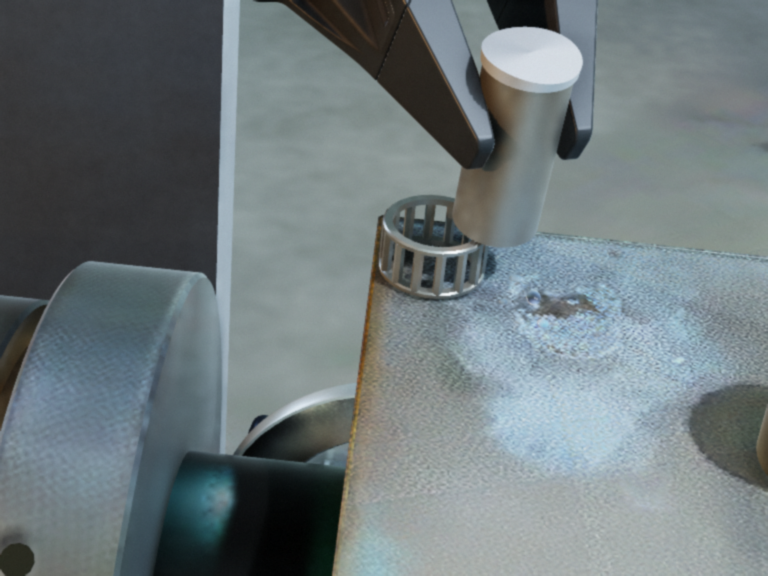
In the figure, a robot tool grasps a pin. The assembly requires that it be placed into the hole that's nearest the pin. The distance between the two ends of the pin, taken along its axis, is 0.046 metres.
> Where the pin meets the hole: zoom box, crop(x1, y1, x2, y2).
crop(368, 0, 768, 400)
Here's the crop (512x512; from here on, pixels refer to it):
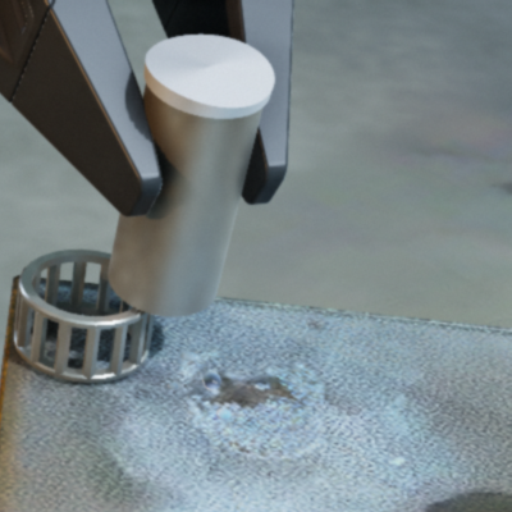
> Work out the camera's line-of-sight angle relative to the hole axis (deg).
58
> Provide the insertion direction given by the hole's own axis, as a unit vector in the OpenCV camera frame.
[-0.08, 0.82, 0.57]
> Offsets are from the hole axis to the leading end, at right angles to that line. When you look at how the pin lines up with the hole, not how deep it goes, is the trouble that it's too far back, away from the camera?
Yes
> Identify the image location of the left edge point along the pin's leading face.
(107, 274)
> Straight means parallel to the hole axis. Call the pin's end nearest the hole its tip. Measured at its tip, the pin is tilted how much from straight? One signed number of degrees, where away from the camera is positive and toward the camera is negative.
+6°
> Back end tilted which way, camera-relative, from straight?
Toward the camera.
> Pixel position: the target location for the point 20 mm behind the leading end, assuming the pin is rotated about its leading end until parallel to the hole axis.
(175, 186)
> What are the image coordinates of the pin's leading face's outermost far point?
(165, 250)
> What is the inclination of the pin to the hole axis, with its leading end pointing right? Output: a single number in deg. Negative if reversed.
-3
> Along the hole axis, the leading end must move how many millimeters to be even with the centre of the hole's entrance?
1 mm
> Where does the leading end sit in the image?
(161, 283)
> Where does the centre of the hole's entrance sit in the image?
(88, 285)
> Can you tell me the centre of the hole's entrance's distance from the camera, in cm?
36.9 cm
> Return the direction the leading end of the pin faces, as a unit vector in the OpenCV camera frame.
[-0.13, 0.75, 0.65]
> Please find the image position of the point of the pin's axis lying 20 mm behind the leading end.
(182, 193)
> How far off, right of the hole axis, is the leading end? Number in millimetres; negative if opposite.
13
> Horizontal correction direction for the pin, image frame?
left
